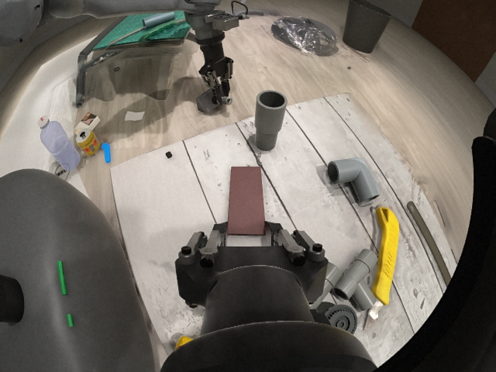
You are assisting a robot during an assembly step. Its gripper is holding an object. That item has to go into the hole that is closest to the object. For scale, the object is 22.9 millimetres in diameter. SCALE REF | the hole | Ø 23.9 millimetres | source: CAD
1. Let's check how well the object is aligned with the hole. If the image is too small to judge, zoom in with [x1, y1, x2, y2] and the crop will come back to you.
[170, 70, 270, 170]
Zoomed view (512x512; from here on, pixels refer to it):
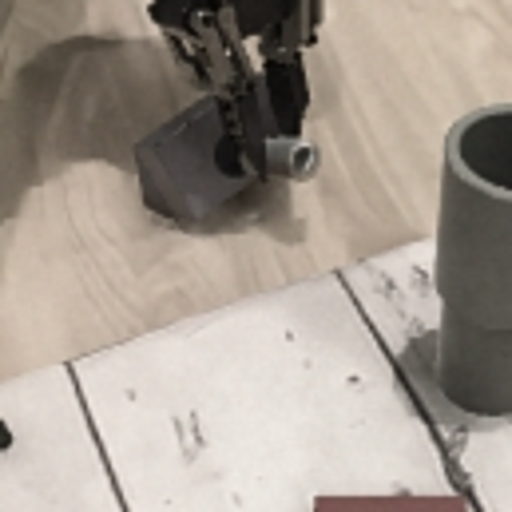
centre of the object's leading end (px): [254, 155]
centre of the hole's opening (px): [236, 154]
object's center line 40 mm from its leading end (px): [302, 160]
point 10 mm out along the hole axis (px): [244, 155]
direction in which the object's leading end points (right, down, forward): [-0.72, -0.34, 0.61]

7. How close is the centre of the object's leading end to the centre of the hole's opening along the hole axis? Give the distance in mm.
Unclear from this far: about 0 to 31 mm. A closer look would help.
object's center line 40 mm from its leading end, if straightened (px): [290, 160]
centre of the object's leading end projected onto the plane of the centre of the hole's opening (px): [241, 154]

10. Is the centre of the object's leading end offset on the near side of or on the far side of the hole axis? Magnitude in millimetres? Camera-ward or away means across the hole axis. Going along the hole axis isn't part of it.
Unclear from this view: probably between 6.0 mm to the near side and 5.0 mm to the far side. A closer look or another angle would help.

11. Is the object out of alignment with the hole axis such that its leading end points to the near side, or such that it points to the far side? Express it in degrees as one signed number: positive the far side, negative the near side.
-11

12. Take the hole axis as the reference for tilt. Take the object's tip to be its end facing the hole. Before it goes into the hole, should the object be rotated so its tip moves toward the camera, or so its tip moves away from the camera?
It should be rotated so its tip moves away from the camera.

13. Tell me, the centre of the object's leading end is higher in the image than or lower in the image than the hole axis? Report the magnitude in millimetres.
Unclear from this view: somewhere between 7.0 mm higher and 3.0 mm lower. I'd look again from closer, or from another side.
